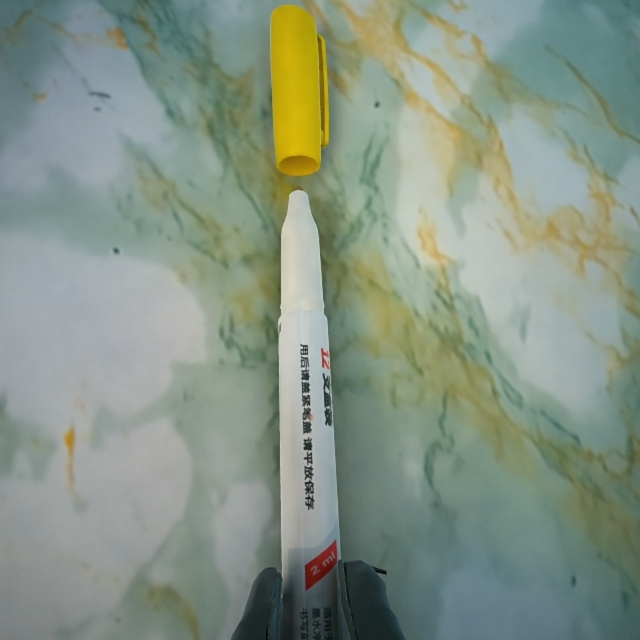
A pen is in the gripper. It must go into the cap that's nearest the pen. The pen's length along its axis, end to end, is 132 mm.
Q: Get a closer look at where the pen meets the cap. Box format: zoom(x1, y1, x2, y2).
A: zoom(150, 130, 380, 360)
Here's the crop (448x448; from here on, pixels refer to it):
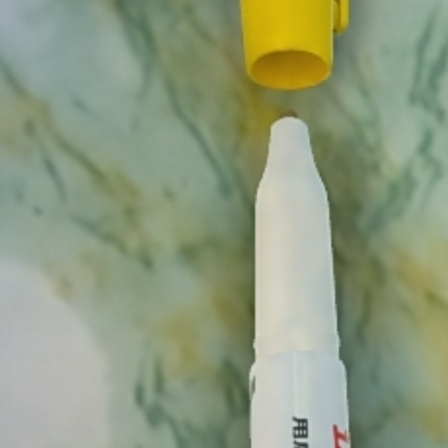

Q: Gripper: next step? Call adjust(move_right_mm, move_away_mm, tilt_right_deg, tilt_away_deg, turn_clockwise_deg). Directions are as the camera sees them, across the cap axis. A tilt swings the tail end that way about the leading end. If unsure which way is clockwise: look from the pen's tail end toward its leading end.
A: adjust(0.3, 6.1, 0, 8, 0)

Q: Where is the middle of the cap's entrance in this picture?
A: (289, 70)

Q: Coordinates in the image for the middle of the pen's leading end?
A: (288, 109)

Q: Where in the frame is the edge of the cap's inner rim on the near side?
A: (288, 50)

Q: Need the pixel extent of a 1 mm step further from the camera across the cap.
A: 4.1

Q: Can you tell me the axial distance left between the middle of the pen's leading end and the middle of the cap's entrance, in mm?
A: 9 mm

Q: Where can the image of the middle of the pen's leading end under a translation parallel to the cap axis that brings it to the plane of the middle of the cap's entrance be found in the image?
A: (286, 43)
